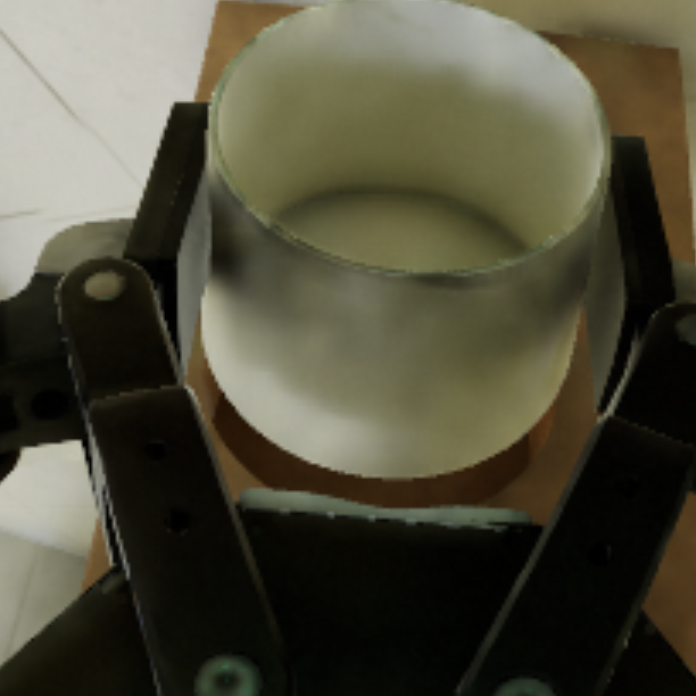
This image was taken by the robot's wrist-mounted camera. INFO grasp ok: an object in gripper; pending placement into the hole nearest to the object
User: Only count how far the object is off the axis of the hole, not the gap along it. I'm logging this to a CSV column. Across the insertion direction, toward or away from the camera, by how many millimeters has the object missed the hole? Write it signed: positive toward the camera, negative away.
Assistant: 6
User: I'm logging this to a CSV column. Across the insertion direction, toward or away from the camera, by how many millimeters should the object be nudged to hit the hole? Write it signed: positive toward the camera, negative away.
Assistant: -6
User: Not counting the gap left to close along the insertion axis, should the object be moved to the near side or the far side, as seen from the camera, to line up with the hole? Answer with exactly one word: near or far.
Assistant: far
